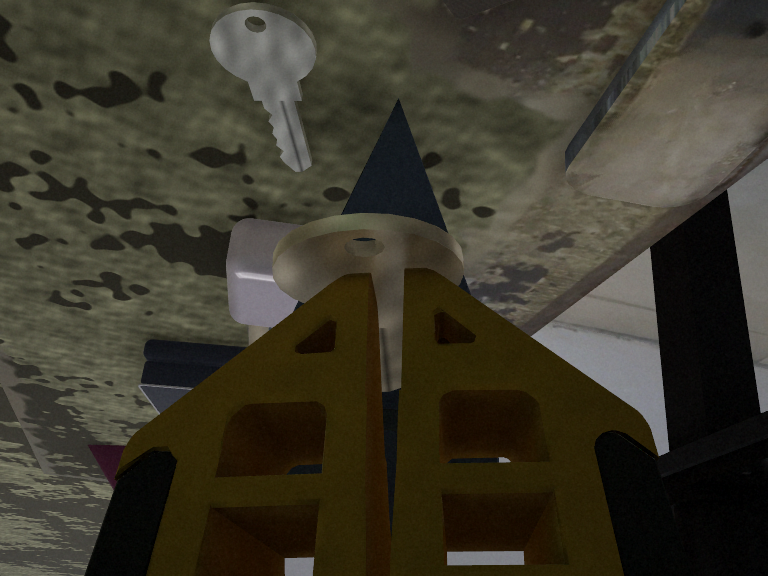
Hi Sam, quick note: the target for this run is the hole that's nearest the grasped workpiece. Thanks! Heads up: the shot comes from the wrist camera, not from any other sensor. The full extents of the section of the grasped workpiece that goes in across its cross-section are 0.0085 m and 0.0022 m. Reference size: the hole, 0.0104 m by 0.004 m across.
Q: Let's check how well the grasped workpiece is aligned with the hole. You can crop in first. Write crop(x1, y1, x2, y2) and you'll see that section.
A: crop(310, 310, 460, 460)
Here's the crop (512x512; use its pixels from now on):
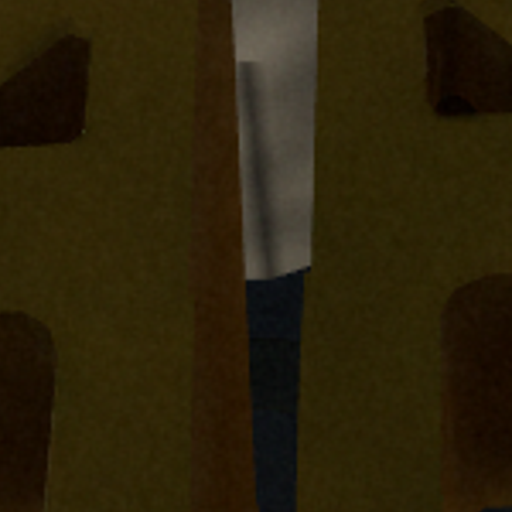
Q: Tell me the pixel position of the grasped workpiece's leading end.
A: [260, 259]
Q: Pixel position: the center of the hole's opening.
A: [250, 372]
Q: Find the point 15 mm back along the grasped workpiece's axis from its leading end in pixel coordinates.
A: [245, 164]
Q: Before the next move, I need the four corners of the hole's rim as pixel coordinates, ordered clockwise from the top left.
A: [167, 335], [336, 346], [334, 410], [163, 399]
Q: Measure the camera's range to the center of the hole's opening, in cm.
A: 16.7 cm
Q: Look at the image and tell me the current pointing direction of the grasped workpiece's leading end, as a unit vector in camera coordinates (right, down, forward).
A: [0.05, 0.43, 0.90]
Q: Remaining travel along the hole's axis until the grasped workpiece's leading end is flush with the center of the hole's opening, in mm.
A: 18.3 mm
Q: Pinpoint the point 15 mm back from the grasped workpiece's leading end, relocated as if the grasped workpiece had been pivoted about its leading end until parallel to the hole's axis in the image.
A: [280, 158]
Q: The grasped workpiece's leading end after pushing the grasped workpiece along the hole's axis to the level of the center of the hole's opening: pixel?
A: [239, 361]
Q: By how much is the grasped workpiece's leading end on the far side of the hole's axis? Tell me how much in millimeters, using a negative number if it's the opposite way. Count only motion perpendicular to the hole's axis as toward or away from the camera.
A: 0.6
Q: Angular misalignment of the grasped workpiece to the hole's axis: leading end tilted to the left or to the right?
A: right
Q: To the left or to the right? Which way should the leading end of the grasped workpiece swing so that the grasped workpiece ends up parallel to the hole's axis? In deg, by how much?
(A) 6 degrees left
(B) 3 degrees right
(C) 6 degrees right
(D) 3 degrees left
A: A
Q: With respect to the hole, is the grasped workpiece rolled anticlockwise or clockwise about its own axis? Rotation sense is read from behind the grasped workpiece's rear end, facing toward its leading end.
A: anticlockwise
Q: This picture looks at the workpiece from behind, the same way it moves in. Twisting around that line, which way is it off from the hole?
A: Counterclockwise.
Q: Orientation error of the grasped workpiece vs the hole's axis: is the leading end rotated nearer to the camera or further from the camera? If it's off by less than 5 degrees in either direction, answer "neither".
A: neither
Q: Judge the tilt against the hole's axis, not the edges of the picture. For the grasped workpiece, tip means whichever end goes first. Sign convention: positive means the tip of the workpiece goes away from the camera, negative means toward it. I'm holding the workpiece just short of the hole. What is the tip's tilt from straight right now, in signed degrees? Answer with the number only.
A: 3
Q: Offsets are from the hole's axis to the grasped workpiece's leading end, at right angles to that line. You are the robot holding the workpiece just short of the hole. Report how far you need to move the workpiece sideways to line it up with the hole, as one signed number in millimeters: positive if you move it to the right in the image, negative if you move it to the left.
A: +0.8 mm
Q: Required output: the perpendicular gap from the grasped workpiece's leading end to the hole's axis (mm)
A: 1.0
